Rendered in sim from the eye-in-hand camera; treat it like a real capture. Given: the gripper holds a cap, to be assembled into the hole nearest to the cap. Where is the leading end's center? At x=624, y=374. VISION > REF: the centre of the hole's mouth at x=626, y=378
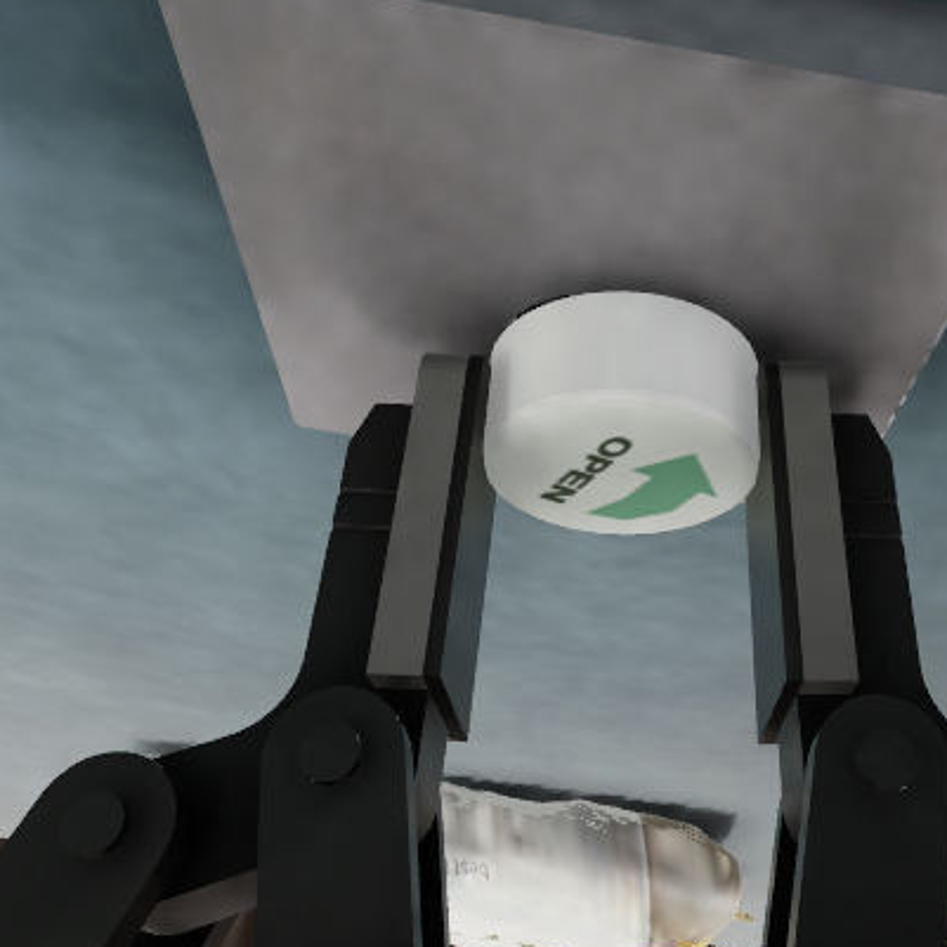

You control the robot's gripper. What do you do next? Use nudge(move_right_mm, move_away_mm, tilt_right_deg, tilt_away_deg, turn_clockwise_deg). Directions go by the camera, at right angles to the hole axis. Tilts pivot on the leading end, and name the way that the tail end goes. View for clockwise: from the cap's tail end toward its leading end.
nudge(0.4, 3.7, -7, 0, 0)
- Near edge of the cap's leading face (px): x=639, y=291
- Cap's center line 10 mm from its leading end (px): x=622, y=446
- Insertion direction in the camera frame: [0.13, -0.82, 0.56]
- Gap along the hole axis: 2 mm
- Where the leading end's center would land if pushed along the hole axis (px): x=626, y=360
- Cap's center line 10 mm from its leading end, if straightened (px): x=611, y=445
